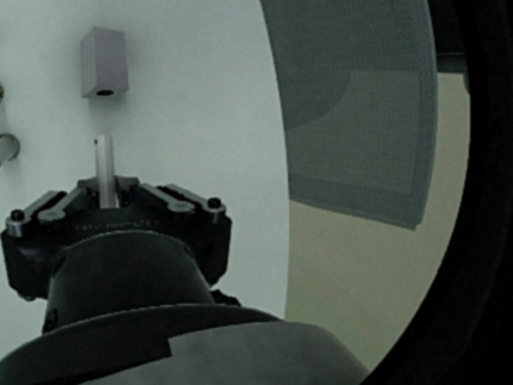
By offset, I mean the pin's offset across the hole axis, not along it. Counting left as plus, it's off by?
2.9 mm
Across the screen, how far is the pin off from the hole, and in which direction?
2.9 mm to the left
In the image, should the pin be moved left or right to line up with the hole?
Right
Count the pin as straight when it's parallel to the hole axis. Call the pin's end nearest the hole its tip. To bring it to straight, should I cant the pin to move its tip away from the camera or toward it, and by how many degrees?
Tip toward the camera, 11°
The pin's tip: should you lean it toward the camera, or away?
toward
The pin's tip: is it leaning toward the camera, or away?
away
